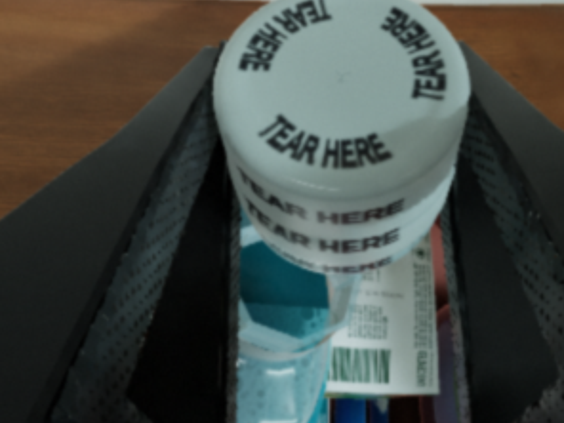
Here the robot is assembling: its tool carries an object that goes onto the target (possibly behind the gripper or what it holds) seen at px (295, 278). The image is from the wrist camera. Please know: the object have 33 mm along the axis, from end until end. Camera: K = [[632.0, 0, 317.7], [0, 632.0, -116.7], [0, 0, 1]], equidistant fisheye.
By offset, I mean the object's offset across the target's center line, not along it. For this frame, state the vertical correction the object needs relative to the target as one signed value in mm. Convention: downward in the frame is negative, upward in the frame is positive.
-10.3 mm

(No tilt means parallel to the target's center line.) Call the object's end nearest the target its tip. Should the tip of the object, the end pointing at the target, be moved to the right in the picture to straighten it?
No

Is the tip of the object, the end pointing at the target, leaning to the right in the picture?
Yes

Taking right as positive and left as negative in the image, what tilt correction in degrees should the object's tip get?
-22°
